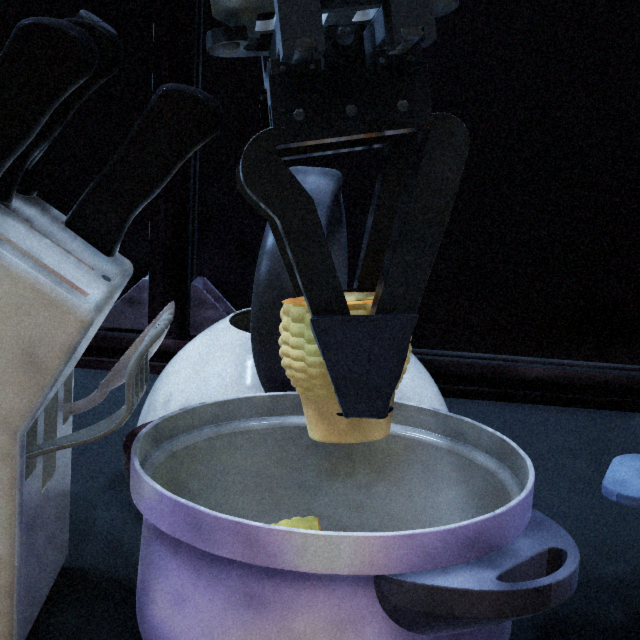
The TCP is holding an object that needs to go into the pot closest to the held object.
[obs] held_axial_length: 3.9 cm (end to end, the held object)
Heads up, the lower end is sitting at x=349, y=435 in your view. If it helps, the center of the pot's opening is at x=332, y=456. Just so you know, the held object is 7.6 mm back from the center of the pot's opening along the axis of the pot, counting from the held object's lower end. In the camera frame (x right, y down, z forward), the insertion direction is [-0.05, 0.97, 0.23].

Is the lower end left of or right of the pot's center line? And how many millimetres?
right, 4.3 mm
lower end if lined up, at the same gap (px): x=334, y=430
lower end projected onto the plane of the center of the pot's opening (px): x=348, y=461
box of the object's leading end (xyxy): [308, 427, 390, 444]
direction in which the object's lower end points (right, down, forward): [0.05, 0.99, 0.11]
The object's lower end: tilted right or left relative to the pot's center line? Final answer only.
right
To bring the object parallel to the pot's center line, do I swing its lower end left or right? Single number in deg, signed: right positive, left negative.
-6
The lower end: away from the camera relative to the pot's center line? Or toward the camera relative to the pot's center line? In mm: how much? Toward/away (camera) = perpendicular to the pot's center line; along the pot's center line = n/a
toward, 3.9 mm
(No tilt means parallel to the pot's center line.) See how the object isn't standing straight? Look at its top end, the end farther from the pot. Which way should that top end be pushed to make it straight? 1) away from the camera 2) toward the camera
2
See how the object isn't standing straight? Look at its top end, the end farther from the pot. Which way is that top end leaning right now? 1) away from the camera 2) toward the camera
1
